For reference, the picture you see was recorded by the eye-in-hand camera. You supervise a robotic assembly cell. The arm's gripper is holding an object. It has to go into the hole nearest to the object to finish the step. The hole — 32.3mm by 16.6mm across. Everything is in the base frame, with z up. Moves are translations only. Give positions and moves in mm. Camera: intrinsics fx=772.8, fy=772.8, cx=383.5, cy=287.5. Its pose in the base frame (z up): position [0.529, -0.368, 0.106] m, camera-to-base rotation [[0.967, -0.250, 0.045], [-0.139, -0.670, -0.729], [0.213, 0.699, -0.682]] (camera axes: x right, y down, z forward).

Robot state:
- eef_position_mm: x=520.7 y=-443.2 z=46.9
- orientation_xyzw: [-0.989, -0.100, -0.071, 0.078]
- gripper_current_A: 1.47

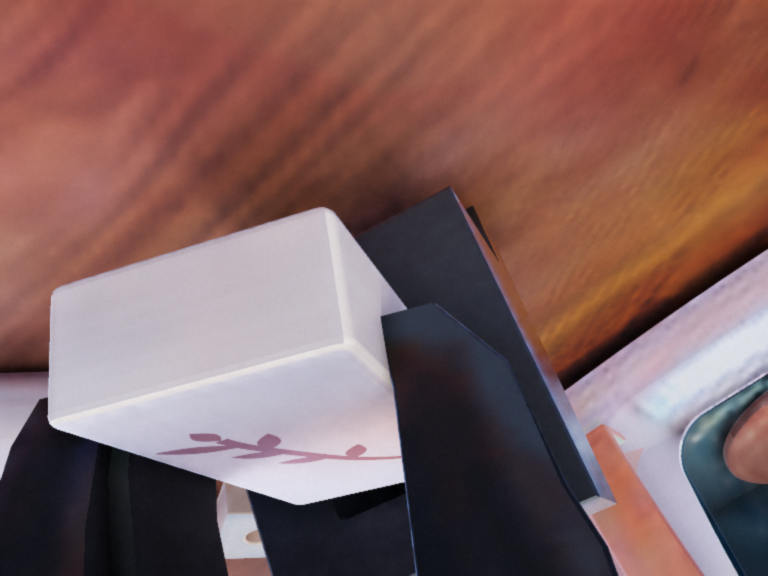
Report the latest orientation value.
[-0.989, -0.100, -0.071, 0.078]
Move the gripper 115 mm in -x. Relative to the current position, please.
x=-115.0 y=0.0 z=0.0
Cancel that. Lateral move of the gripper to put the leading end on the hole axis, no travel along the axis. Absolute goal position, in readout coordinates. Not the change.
x=522.3 y=-442.4 z=46.1
